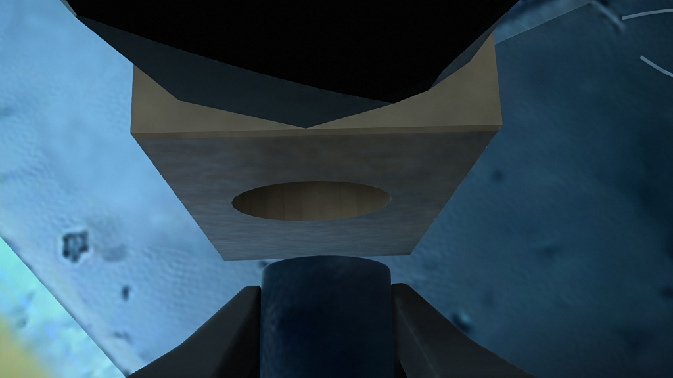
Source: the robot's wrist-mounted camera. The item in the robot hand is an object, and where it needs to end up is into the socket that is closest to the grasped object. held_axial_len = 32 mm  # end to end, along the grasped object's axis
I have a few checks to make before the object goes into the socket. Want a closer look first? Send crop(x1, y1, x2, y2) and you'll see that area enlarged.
crop(190, 8, 560, 378)
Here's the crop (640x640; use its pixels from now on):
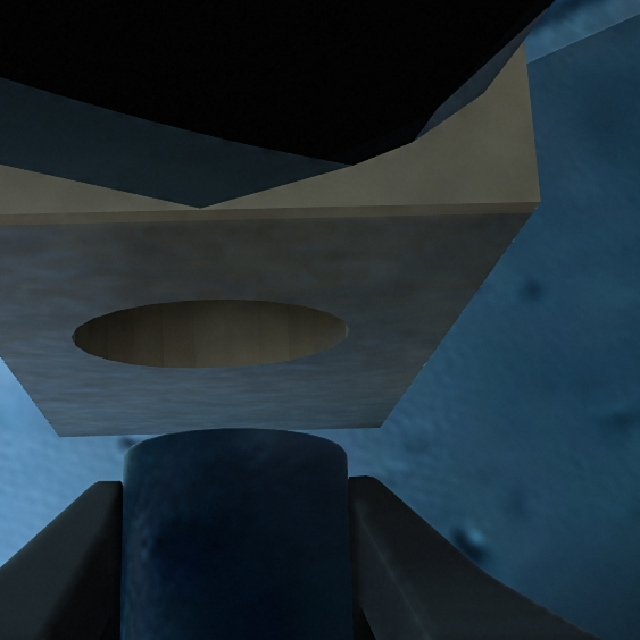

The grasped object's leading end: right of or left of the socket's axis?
Right

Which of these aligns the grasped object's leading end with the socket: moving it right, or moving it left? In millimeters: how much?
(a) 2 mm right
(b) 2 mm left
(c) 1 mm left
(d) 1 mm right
b

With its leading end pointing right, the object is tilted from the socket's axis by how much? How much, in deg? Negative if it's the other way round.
1

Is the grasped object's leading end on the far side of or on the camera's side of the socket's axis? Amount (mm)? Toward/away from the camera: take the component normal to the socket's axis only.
Far side, 8 mm

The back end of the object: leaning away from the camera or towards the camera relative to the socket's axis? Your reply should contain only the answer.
Towards

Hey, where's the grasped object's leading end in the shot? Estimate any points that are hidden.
(235, 453)

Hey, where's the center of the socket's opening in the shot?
(211, 337)

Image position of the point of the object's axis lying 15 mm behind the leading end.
(236, 594)

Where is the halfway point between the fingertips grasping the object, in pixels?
(235, 528)

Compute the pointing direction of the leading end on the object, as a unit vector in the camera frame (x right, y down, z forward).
[-0.01, -0.94, 0.33]

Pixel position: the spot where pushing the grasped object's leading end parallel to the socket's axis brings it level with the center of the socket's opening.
(232, 354)
